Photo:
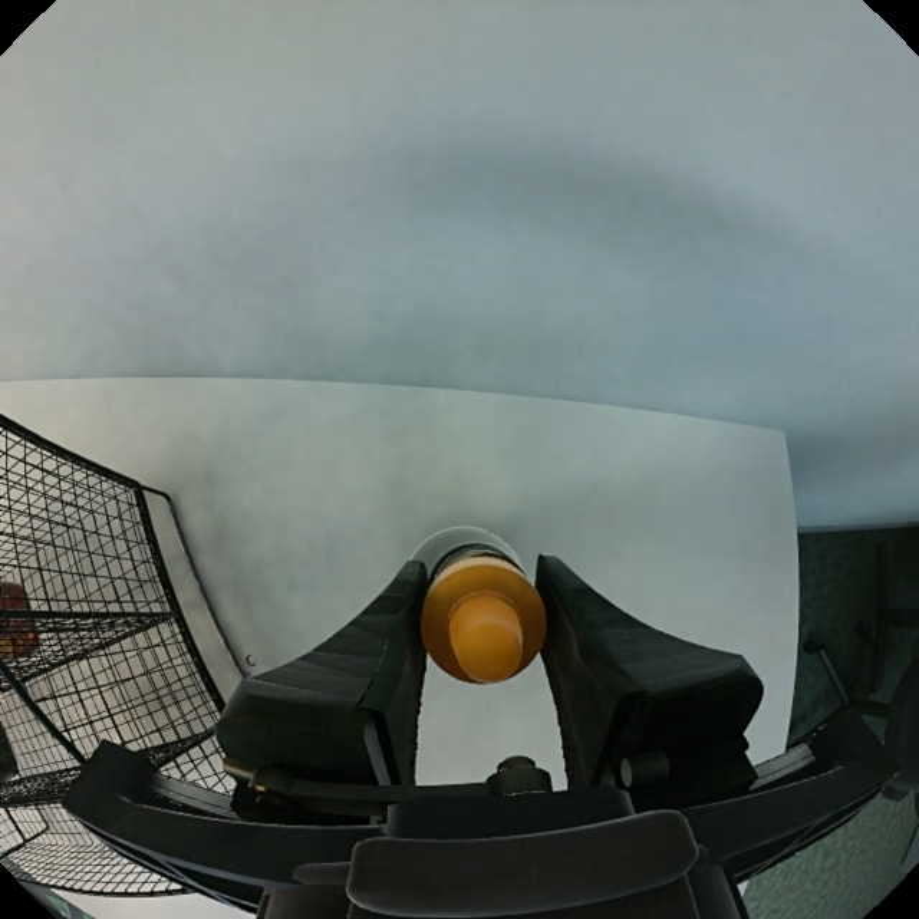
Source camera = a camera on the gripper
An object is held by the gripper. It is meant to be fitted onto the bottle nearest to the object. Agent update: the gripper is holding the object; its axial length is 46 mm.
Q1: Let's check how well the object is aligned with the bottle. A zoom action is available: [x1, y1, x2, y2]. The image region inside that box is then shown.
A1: [390, 500, 600, 710]
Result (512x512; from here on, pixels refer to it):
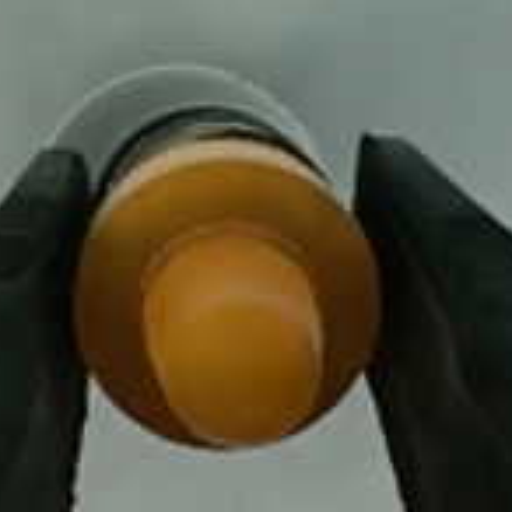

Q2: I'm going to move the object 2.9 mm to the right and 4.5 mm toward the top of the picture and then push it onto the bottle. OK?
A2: No. Tilt the object's tail end 5 degrees to the right and 5 degrees toward the top of the picture, pivoting on its leading end. Then make that move, and push it straight on.

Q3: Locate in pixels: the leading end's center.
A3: (221, 275)

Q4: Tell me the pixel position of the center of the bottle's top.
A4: (238, 233)

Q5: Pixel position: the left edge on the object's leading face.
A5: (81, 273)

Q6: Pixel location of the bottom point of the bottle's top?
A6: (238, 337)

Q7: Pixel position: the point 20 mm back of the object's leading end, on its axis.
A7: (230, 314)

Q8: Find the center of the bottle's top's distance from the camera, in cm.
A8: 12.6 cm

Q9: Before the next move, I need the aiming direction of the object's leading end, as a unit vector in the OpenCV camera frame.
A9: [0.01, 0.17, 0.98]

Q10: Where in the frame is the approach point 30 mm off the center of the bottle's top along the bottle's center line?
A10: (288, 251)

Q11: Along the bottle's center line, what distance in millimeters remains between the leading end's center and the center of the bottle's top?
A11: Hard to tell from nearly end-on: about 2 to 16 mm. A look from the side would help.

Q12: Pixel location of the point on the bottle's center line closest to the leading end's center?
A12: (246, 236)

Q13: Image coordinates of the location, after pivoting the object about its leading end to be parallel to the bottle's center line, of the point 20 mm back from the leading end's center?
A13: (250, 295)

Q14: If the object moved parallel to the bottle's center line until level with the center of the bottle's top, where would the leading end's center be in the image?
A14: (214, 270)
